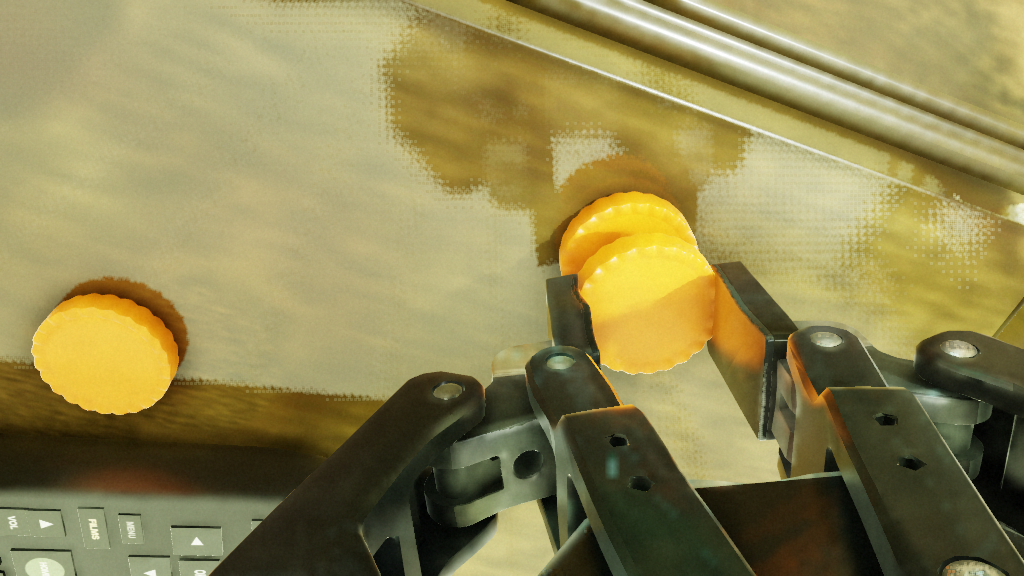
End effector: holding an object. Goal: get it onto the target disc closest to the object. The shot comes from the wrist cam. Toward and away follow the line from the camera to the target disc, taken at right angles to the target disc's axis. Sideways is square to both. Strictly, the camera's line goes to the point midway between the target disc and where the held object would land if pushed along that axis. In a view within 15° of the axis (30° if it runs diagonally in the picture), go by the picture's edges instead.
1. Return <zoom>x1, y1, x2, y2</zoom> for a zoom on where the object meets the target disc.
<zoom>480, 170, 730, 420</zoom>
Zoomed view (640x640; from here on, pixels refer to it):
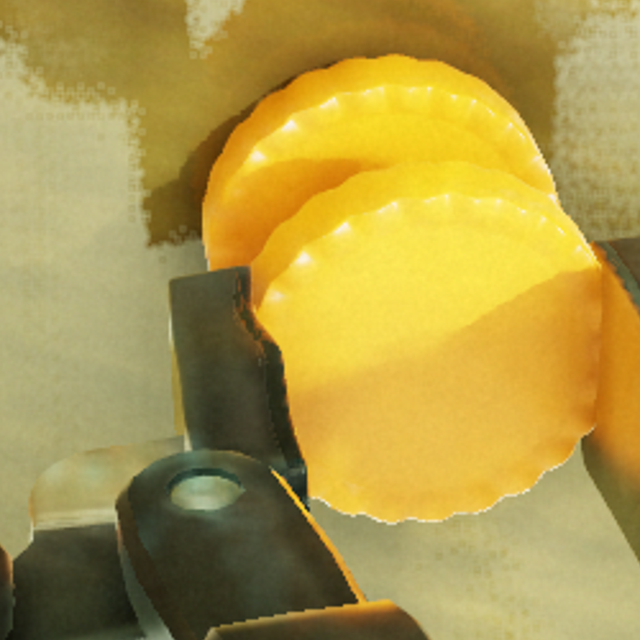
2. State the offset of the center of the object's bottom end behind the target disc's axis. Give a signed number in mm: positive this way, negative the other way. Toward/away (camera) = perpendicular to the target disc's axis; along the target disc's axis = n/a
1.7
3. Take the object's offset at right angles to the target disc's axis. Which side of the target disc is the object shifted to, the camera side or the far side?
The far side, 1.7 mm.
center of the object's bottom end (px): (414,326)
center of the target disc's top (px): (385,247)
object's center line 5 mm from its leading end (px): (426,356)
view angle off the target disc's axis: 31.1°
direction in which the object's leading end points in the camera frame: [-0.05, -0.49, 0.87]
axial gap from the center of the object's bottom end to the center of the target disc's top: 11.1 mm
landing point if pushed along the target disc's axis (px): (392,261)
